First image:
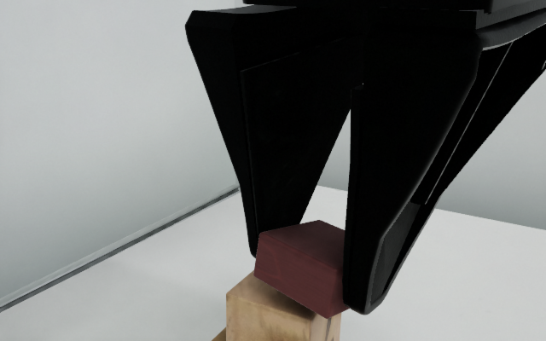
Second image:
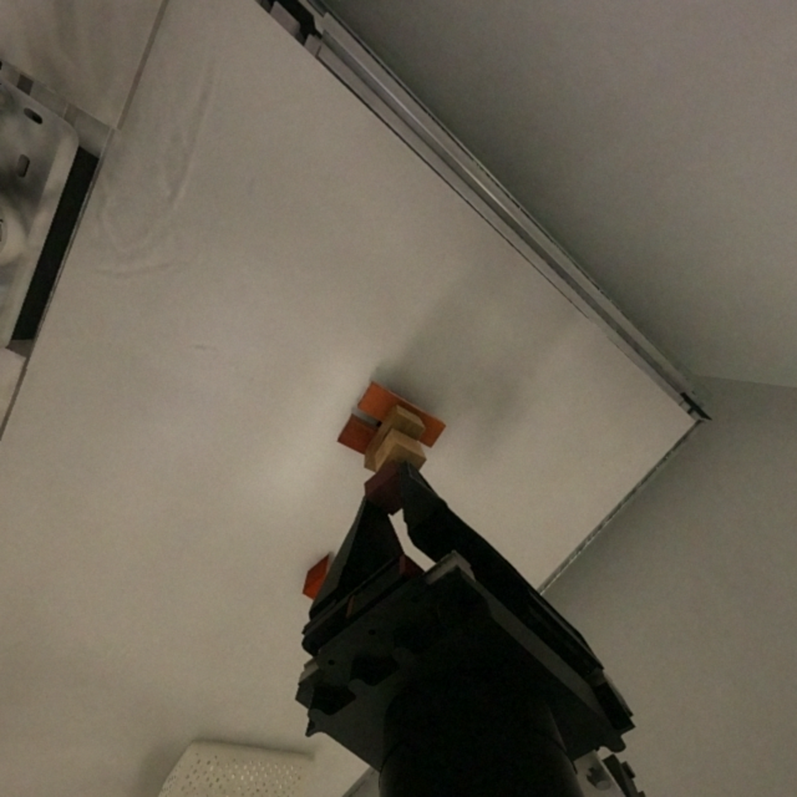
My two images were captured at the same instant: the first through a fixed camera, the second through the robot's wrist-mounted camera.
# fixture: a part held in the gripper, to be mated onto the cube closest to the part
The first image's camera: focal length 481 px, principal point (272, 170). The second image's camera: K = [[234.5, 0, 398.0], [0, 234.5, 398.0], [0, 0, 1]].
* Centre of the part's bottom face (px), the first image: (318, 285)
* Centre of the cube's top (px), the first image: (287, 283)
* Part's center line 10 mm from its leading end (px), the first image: (324, 255)
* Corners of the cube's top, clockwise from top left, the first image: (224, 292), (269, 255), (345, 275), (310, 319)
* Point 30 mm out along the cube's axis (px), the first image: (289, 197)
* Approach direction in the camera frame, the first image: [-0.02, 0.96, 0.29]
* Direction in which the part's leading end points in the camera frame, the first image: [-0.15, 0.96, 0.22]
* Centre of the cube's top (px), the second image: (401, 466)
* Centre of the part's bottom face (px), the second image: (391, 480)
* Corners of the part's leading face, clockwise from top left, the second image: (363, 482), (392, 458), (417, 478), (389, 501)
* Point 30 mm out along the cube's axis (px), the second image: (408, 491)
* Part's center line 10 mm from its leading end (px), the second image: (393, 490)
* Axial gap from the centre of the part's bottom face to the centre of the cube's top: 4.4 mm
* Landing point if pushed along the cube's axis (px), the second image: (390, 477)
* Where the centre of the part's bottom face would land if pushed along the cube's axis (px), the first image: (317, 297)
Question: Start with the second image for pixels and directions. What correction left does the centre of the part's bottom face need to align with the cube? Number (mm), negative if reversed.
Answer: -10.1
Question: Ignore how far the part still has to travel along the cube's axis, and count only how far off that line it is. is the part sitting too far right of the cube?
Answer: no
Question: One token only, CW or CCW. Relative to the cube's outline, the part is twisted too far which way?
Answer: CW
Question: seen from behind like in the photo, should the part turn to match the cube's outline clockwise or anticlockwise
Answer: anticlockwise
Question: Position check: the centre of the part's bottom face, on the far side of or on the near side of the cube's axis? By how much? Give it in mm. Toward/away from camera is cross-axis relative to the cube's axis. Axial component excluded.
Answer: Far side, 7.1 mm
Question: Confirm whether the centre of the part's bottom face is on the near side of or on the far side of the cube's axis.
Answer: Far side
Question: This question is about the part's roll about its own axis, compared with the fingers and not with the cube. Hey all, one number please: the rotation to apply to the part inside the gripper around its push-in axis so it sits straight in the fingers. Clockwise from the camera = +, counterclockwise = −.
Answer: -2°
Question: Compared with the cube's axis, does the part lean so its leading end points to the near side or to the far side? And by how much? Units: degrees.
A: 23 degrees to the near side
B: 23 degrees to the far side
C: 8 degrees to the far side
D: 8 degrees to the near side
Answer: D
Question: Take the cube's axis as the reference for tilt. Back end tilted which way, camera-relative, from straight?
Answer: Away from the camera.
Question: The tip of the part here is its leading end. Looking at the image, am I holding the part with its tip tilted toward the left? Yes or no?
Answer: Yes
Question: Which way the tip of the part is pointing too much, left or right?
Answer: It points too much to the left.
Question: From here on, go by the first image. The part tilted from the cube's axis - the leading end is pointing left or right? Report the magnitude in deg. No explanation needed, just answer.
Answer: Left, 7 degrees
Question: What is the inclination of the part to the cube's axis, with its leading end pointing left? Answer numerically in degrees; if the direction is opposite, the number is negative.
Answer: +7
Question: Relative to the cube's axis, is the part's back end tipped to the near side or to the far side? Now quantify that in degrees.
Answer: Far side, 5 degrees
